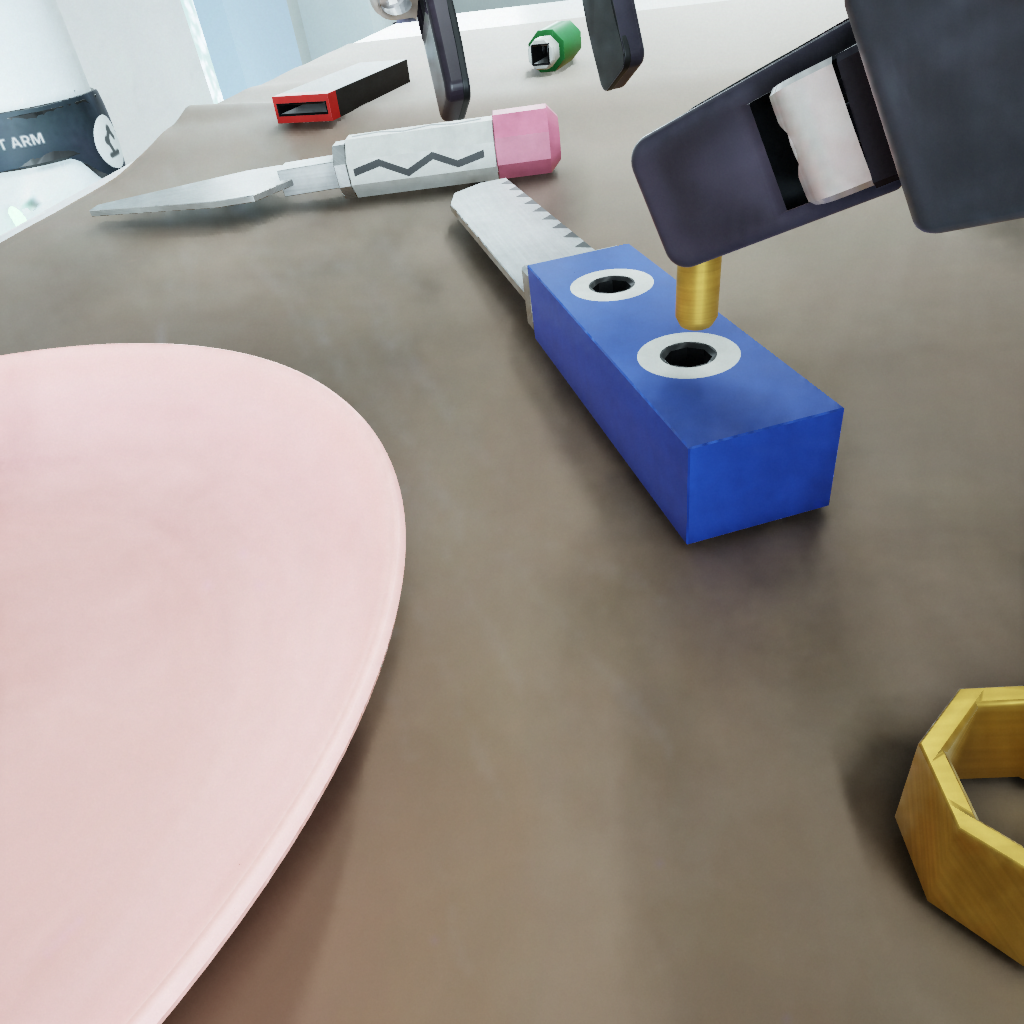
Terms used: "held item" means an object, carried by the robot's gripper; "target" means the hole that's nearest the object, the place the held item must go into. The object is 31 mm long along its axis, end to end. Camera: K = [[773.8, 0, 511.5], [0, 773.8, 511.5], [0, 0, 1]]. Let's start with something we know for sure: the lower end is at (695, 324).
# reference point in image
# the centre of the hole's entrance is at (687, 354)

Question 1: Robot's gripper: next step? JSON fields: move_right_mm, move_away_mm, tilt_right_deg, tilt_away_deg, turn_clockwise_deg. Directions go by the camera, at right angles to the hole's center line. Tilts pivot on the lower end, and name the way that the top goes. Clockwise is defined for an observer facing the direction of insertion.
{"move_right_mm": -1.4, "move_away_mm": 6.1, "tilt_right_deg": -1, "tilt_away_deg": 0, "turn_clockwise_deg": 0}
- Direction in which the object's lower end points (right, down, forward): [0.10, 0.79, 0.61]
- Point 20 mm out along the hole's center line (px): (689, 259)
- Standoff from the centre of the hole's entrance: 9.4 mm
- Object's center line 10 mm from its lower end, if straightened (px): (697, 274)
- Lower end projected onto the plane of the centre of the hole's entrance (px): (694, 368)
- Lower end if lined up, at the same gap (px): (688, 311)
